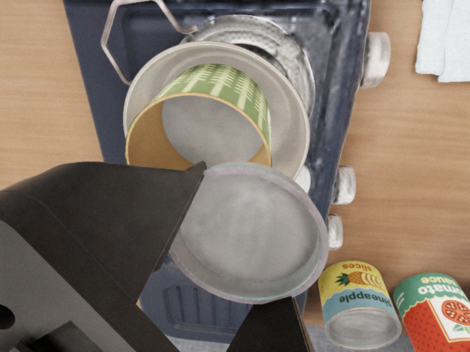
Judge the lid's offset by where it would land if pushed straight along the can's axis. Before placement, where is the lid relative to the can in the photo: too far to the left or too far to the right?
It's too far to the right.
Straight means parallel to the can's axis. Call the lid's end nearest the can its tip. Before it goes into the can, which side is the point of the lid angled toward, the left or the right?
It's angled toward the right.
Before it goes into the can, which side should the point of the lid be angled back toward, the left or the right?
It should be angled back toward the left.
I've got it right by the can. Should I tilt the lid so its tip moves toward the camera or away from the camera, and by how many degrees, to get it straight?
Tip toward the camera, 3.6°
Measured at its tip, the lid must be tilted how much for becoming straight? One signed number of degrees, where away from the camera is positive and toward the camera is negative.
-3.6°
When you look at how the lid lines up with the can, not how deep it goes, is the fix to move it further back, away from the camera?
No
